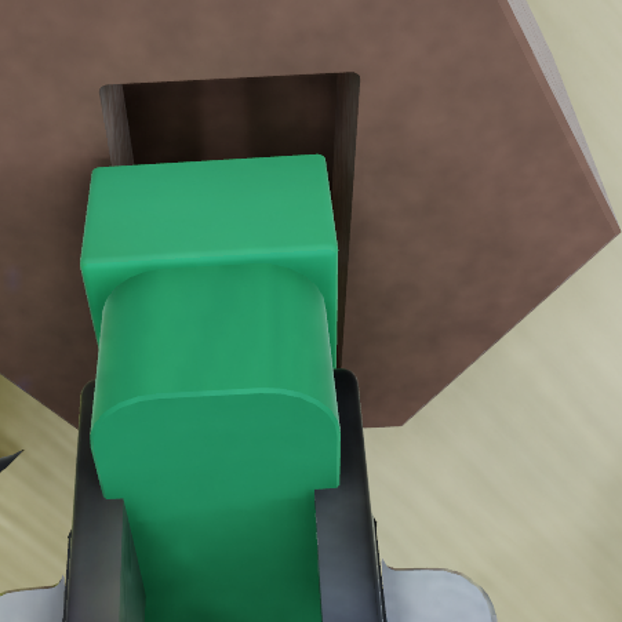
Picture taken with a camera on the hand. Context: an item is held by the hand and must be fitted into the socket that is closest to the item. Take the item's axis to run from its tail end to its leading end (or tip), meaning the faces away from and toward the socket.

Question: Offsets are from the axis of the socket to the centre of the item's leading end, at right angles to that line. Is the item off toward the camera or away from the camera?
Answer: away from the camera

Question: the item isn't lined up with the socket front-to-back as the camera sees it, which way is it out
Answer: back, away from the camera

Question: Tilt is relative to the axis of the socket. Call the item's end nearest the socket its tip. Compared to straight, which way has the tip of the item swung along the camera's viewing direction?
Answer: Away from the camera

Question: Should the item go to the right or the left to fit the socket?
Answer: It should go to the right.
